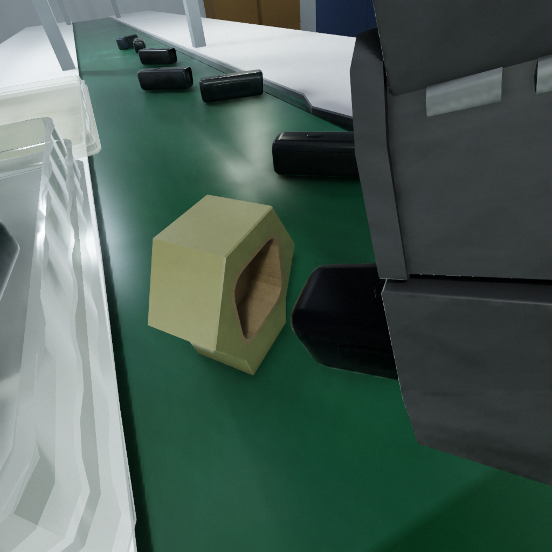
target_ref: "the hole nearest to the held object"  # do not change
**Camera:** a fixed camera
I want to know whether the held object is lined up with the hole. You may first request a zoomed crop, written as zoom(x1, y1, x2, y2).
zoom(130, 130, 430, 430)
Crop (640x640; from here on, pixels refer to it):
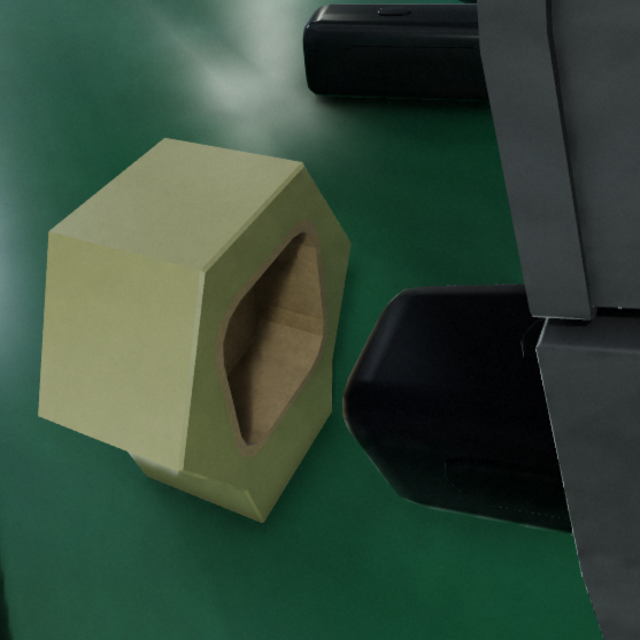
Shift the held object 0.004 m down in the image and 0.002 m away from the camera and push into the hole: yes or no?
No. That move goes the wrong way. Tilt the held object's rear end 11° down in the image and 17° away from the camera, pivoting on its leading end. Roll it 10° clockwise, as seen from its rear end. Move the held object 0.004 m up in the image and 0.002 m away from the camera. Then slide it straight in.
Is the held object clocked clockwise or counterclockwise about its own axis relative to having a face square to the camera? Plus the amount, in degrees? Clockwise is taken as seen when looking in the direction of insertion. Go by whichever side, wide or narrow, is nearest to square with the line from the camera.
Clockwise, 35°
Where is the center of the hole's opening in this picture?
(279, 339)
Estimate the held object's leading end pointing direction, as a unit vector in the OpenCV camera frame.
[-0.78, 0.00, 0.62]
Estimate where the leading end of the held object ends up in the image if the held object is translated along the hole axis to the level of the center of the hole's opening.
(270, 356)
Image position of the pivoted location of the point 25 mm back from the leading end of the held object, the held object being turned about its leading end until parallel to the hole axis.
(530, 435)
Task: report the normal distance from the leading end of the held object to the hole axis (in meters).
0.004 m
